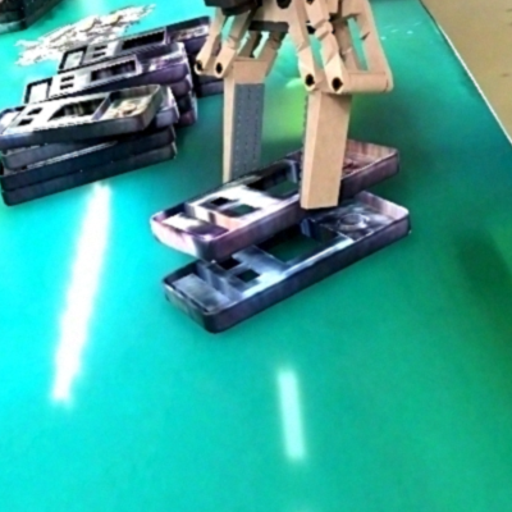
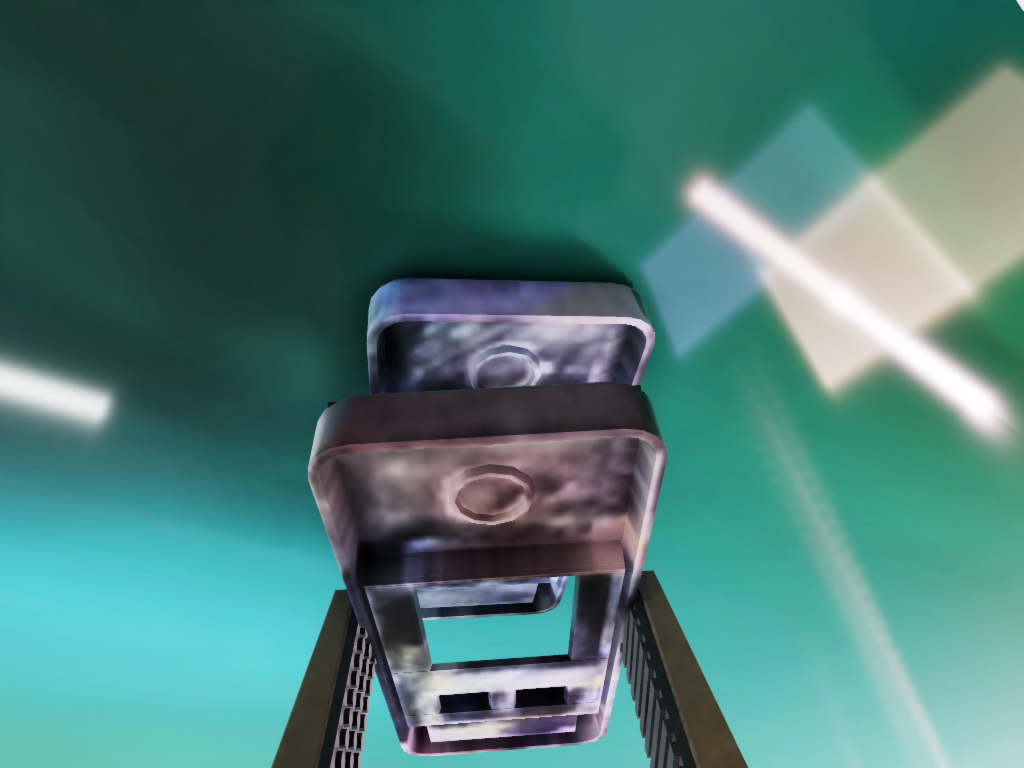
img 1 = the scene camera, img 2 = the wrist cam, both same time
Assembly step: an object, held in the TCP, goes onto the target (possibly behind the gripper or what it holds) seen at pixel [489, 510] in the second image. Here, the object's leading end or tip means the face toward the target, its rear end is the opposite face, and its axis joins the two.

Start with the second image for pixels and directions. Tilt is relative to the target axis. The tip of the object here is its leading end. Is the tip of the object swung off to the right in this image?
Yes.
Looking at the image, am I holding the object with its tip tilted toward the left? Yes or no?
No
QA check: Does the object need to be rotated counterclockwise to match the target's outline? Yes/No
No
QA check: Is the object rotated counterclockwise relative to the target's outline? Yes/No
Yes
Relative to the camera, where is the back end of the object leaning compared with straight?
Toward the camera
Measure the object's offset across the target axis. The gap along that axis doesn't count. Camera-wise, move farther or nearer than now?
Farther
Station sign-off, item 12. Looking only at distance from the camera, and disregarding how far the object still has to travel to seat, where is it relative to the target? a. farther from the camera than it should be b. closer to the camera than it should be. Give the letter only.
b
